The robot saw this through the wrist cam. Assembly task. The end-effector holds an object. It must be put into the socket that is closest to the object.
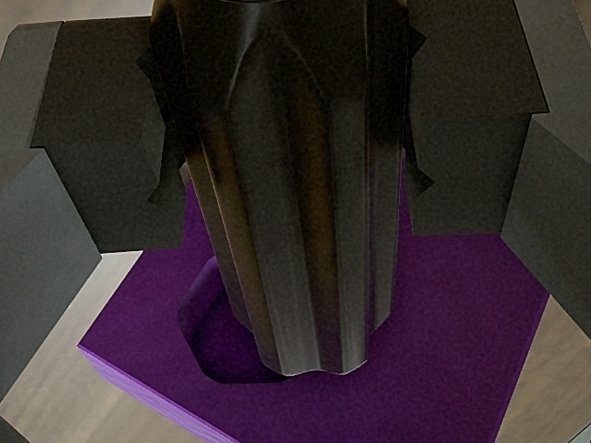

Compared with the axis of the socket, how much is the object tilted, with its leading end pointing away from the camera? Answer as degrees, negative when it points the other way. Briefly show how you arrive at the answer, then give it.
If it were straight, the object would be seen about 22° from end-on
It's seen about 25° from end-on
Its tail end leans 25 - 22 = 3° away from the camera, so its leading end points towards the camera
Final answer: -3
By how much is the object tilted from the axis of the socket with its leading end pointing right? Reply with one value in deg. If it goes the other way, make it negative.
0
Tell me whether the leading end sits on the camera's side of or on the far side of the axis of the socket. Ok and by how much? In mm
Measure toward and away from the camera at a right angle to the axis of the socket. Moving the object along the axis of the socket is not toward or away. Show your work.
Leading end at [313, 313], socket at [251, 312]
Gap along the axis ≈ 6.6 mm
Pushed straight in, it lands at [315, 330]
Its miss has a component of 29.3 px towards the camera
Scale that way ≈ 6.22 px/mm
Offset = 29.3 / 6.22 = 4.7 mm
Final answer: camera's side, 4.7 mm
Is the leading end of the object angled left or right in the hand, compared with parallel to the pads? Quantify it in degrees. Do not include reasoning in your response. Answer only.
0°
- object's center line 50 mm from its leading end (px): [285, 86]
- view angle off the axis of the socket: 23°
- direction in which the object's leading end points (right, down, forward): [0.13, 0.65, 0.75]
